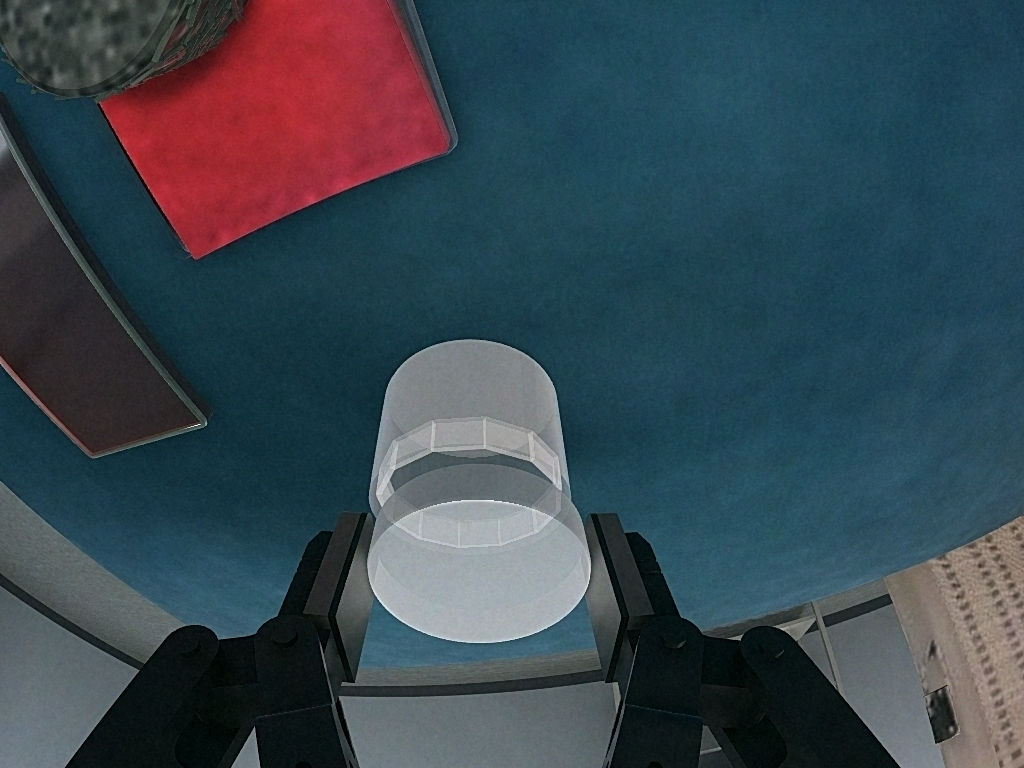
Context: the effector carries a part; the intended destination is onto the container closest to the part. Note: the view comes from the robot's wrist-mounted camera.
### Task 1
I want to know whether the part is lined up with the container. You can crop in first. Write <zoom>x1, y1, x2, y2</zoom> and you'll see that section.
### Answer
<zoom>290, 380, 660, 750</zoom>
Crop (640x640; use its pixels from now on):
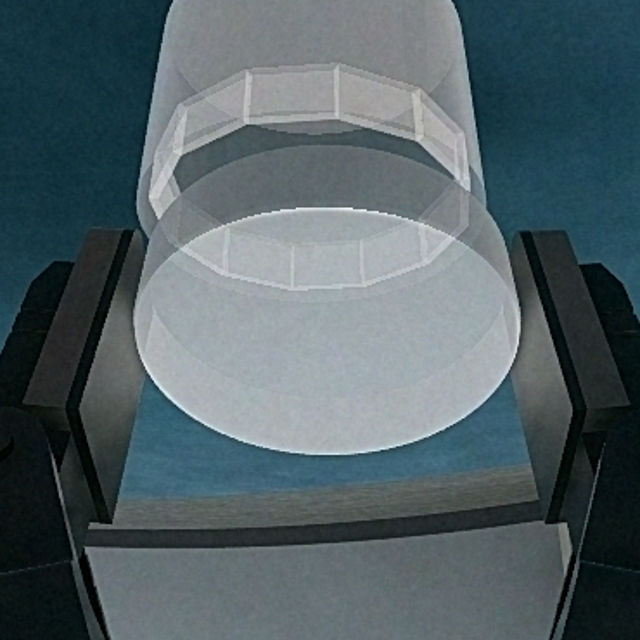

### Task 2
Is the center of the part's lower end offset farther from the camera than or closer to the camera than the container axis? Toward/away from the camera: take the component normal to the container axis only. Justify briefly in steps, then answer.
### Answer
Leading end at (327, 289), container at (310, 214)
Gap along the axis ≈ 8.9 mm
Pushed straight on, it lands at (326, 238)
Its miss has a component of 24.6 px farther from the camera
Scale that way ≈ 3.54 px/mm
Offset = 24.6 / 3.54 = 6.9 mm
=> farther

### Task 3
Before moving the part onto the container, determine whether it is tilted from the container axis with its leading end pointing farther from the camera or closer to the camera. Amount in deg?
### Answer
farther, 16 degrees
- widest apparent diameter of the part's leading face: 364 px
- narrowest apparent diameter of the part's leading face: 252 px
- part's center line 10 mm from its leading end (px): (327, 340)
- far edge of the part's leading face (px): (326, 398)
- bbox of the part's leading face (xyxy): [145, 144, 508, 398]
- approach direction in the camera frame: [-0.04, -0.69, 0.72]
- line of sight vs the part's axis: 46 degrees
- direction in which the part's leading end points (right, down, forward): [-0.05, -0.47, 0.88]
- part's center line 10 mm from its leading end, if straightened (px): (327, 350)
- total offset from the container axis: 7.4 mm
